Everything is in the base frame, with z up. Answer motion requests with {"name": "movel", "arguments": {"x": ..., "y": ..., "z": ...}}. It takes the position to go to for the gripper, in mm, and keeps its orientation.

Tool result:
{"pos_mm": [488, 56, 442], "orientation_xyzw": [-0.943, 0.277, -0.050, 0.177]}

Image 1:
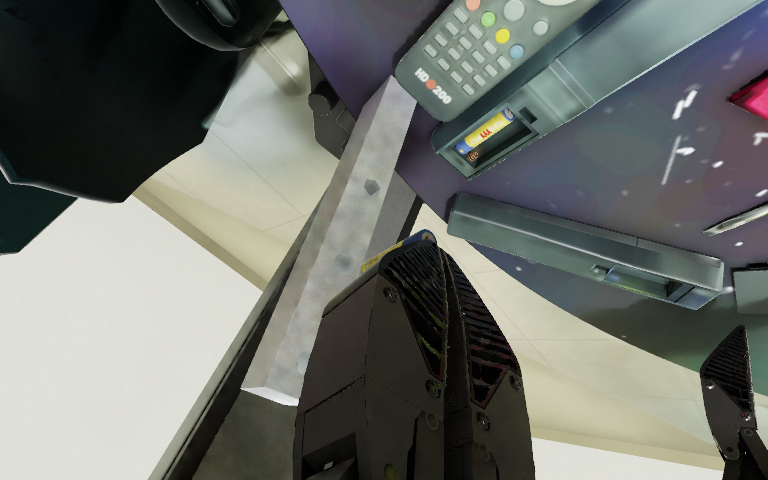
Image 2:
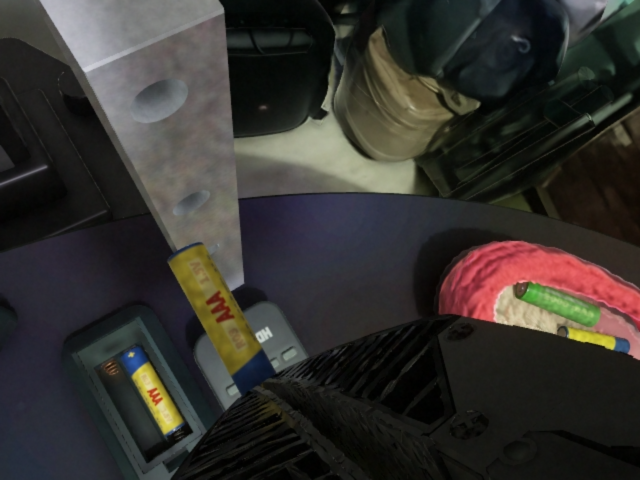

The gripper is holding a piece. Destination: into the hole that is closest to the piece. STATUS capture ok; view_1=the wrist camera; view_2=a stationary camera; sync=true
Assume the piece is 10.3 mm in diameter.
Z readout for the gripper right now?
442
